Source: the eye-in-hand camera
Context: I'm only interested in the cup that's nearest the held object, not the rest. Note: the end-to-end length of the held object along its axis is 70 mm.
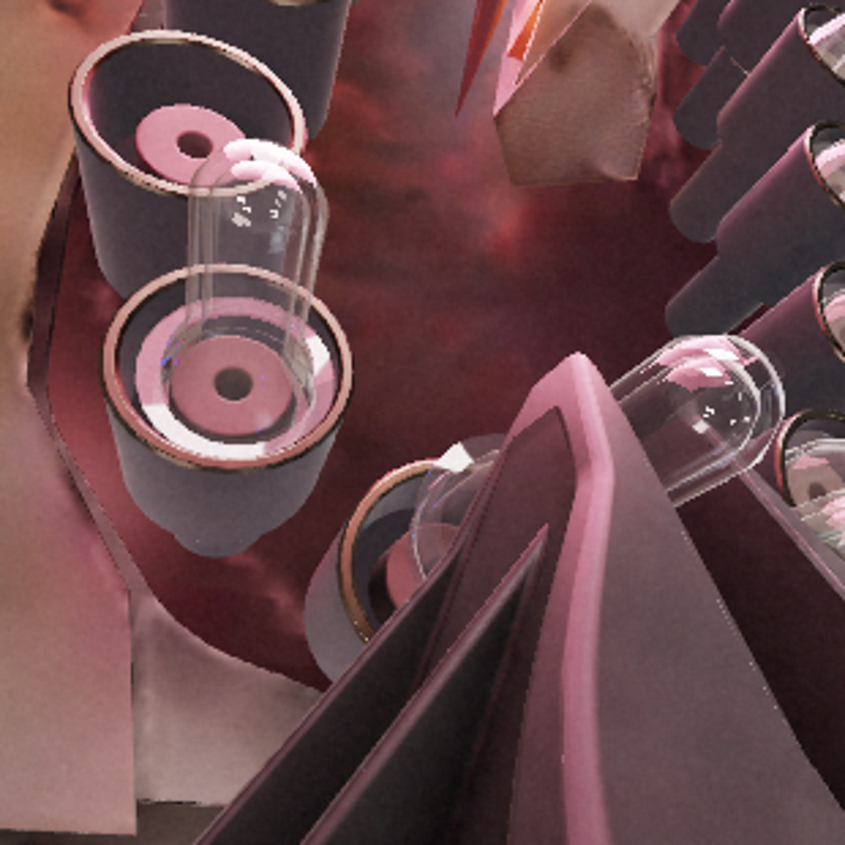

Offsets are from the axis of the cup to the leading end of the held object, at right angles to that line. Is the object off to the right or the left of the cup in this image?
The right
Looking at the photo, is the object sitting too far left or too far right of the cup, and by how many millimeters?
Too far right, 2.6 mm
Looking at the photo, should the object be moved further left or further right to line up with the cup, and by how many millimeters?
Further left, 2.6 mm
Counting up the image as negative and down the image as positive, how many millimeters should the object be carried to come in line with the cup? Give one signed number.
+1.6 mm
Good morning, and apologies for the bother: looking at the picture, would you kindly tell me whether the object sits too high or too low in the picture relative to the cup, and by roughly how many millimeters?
Too high, by 1.6 mm
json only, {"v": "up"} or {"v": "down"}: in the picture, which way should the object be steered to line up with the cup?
{"v": "down"}
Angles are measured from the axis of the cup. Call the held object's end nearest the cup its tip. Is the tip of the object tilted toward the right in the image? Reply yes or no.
no
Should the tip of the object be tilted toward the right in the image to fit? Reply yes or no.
yes
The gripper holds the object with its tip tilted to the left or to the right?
The tip is tilted to the left.
